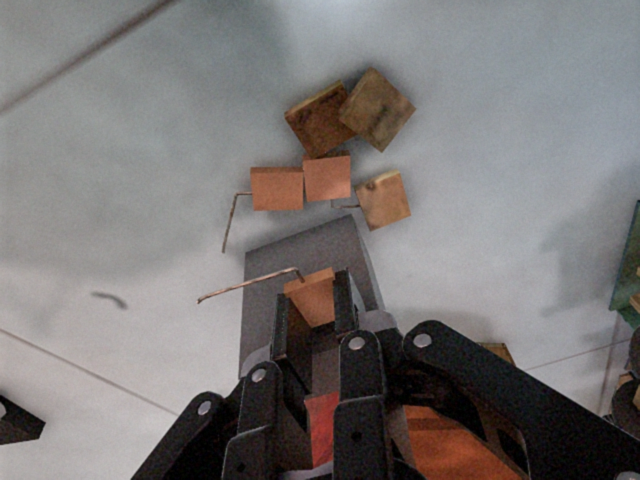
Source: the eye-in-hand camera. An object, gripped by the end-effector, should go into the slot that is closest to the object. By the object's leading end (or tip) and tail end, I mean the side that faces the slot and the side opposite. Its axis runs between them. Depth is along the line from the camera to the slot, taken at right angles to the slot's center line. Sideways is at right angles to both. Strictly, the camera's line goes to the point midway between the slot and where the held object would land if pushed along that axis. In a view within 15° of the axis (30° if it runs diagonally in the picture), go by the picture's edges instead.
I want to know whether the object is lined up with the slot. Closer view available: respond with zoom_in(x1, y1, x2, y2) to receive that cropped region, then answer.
zoom_in(260, 240, 380, 360)
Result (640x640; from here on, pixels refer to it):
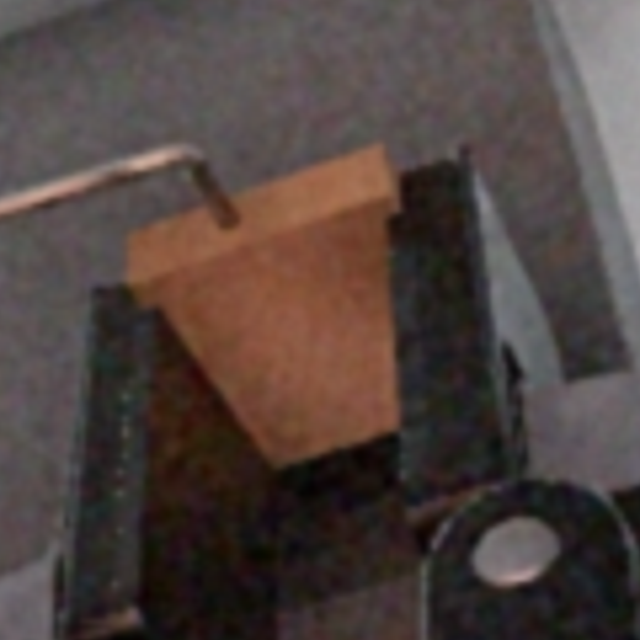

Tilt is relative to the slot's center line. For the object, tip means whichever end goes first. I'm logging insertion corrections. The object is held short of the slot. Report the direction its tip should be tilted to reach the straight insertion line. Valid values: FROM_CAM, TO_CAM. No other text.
FROM_CAM

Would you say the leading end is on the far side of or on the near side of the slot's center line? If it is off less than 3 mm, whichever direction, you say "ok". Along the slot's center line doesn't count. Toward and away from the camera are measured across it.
ok

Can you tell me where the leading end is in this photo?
(377, 408)

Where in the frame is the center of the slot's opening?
(397, 447)

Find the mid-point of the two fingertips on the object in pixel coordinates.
(328, 309)

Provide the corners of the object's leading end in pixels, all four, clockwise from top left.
(257, 420), (493, 342), (503, 394), (261, 474)

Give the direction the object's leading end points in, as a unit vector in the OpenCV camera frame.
[0.38, 0.71, 0.59]

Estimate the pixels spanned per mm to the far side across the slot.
10.1

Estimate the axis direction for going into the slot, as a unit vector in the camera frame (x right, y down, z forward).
[0.36, 0.66, 0.66]

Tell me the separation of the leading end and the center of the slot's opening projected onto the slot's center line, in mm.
3.4 mm

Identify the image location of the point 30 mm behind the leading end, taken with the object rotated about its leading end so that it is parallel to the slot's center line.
(235, 188)

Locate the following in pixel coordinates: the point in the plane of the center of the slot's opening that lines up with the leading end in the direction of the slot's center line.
(391, 430)

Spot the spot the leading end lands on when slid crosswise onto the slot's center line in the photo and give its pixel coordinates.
(383, 425)
